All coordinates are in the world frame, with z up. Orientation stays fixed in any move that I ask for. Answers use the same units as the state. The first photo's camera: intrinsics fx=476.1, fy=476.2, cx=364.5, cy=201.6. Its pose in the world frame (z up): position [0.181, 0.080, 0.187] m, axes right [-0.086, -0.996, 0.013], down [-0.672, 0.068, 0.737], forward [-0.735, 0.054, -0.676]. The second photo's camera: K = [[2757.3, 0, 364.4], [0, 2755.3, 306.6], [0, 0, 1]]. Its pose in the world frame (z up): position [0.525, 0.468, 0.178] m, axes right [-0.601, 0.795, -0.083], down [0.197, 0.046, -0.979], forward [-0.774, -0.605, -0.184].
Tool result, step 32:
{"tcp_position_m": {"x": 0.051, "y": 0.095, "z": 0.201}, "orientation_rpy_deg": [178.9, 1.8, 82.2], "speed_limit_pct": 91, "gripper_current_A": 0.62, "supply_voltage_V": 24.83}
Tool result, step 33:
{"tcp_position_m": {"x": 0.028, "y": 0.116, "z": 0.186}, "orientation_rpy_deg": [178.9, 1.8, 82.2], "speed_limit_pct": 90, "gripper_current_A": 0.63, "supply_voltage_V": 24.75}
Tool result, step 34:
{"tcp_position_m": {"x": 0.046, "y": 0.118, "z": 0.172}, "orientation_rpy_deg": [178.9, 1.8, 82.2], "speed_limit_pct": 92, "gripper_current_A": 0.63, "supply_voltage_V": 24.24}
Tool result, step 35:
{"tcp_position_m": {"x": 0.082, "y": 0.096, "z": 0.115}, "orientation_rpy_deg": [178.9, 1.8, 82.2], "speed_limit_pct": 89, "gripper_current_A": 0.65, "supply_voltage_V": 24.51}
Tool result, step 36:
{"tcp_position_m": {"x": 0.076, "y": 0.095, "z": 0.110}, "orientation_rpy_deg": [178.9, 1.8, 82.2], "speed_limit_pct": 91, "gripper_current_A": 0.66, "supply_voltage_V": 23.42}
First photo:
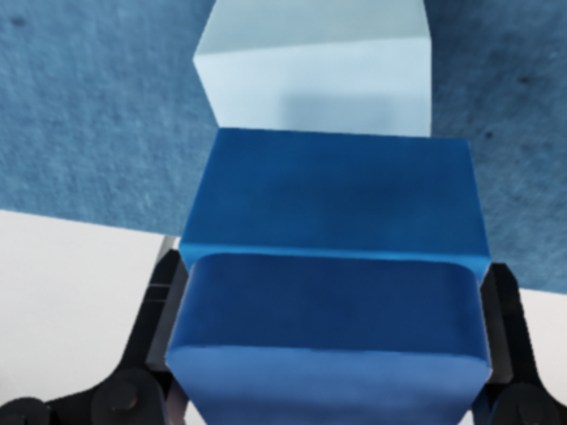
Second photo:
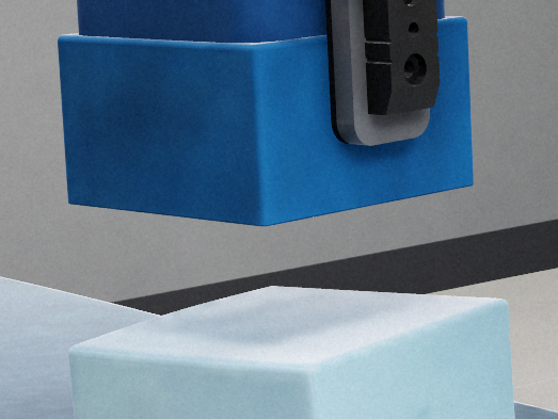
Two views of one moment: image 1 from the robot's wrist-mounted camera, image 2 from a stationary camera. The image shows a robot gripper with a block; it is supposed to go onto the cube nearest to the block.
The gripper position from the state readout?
{"x": 0.076, "y": 0.095, "z": 0.110}

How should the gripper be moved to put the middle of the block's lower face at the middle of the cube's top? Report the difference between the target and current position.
{"x": 0.004, "y": 0.004, "z": -0.026}

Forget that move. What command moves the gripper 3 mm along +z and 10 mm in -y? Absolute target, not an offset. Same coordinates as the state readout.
{"x": 0.076, "y": 0.085, "z": 0.113}
